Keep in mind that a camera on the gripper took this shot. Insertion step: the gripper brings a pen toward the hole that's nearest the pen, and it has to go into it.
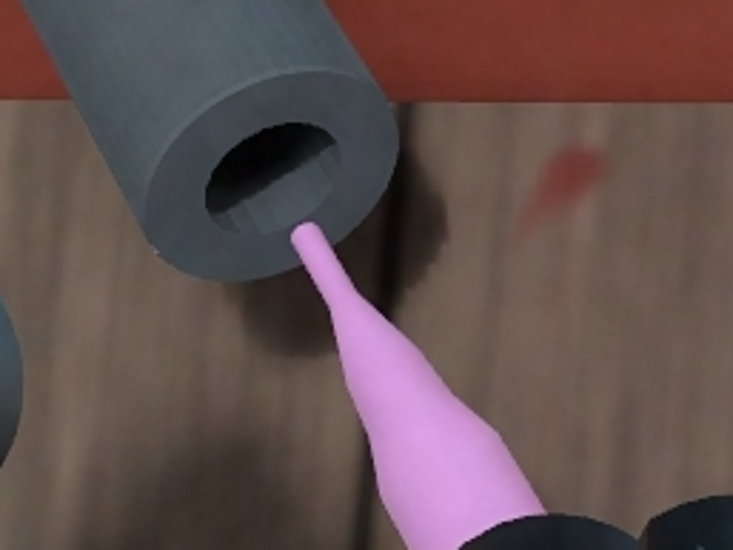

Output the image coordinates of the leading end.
(305,234)
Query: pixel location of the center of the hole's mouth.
(273,179)
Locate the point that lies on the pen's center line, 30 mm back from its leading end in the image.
(441,469)
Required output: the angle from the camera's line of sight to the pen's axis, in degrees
49°
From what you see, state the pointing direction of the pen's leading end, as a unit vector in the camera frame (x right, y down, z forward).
[-0.41, -0.66, 0.63]
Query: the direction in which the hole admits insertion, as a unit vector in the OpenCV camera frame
[-0.42, -0.66, 0.62]
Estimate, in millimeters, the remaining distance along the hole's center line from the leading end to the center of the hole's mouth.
2.3 mm
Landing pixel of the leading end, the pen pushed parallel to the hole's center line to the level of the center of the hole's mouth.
(295,218)
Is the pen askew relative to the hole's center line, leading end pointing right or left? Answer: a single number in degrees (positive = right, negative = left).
0
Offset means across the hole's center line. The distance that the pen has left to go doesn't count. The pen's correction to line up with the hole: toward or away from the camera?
Toward
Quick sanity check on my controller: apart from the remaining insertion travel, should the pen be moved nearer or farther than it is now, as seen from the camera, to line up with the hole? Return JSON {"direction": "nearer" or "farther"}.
{"direction": "nearer"}
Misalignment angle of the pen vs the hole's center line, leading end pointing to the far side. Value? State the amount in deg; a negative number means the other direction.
1
